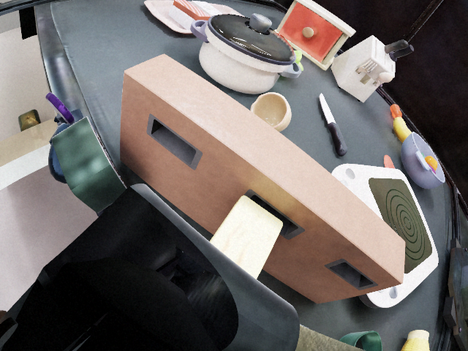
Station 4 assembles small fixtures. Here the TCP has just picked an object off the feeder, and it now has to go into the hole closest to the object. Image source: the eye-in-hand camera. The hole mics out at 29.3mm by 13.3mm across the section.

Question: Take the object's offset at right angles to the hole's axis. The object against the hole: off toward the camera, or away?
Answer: toward the camera

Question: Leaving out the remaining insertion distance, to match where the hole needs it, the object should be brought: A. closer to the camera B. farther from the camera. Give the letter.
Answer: B

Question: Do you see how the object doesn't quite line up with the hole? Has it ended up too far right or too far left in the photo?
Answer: It's ended up too far left.

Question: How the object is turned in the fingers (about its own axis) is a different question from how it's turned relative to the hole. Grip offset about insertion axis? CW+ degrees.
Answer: -11°

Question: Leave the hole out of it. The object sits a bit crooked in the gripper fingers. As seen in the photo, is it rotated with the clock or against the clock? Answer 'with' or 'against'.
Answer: against
